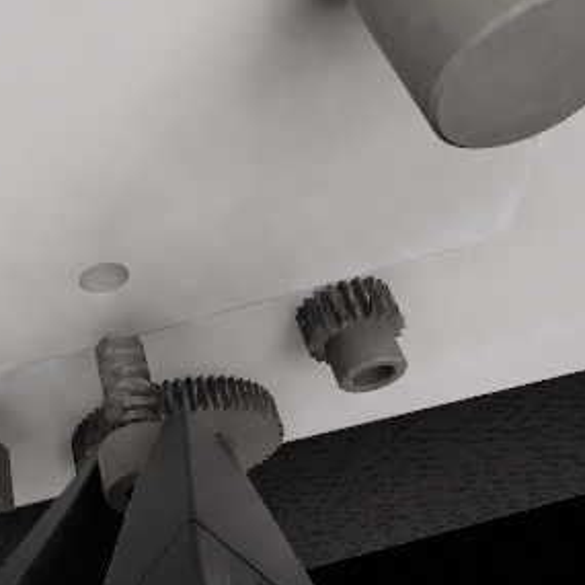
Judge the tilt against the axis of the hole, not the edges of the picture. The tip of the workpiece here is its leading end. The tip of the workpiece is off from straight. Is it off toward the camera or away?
away
